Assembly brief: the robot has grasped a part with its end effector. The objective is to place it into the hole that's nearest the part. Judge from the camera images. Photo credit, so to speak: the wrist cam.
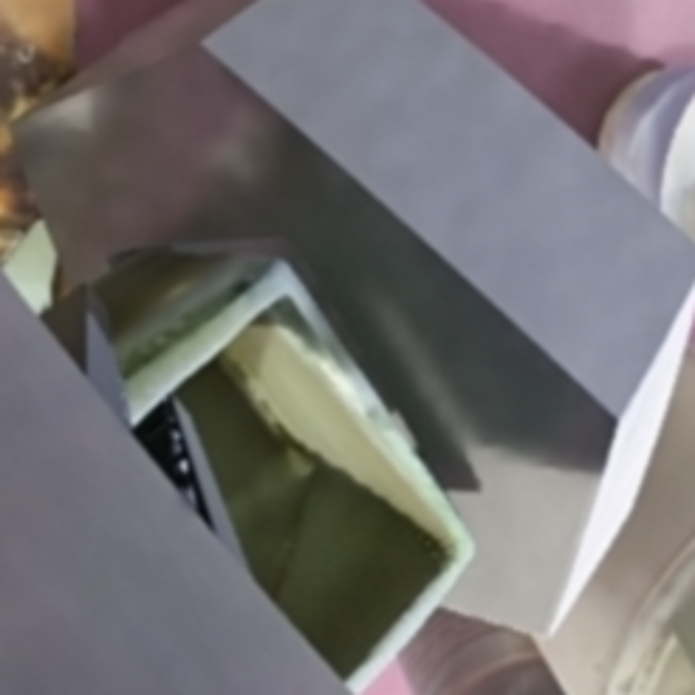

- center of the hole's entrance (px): (270, 386)
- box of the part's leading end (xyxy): [134, 243, 488, 554]
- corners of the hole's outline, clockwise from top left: (97, 249), (291, 234), (470, 536), (257, 480)
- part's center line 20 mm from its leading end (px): (220, 458)
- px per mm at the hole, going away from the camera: 1.9
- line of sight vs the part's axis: 73.7 degrees
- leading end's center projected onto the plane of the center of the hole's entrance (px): (315, 368)
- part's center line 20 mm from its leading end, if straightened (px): (227, 460)

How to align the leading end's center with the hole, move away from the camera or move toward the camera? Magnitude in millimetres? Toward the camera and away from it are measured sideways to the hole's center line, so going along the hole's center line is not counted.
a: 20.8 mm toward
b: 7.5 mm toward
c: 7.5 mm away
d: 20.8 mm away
d

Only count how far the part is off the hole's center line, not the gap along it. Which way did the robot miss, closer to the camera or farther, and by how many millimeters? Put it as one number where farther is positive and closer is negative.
-20.8 mm

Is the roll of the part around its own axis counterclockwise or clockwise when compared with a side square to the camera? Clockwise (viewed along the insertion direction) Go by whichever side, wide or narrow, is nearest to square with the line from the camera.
clockwise

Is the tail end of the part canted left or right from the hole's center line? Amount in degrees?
left, 3.3 degrees

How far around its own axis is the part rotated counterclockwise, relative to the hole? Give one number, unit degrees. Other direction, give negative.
+2.9

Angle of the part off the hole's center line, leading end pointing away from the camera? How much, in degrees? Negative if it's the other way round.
-8.4
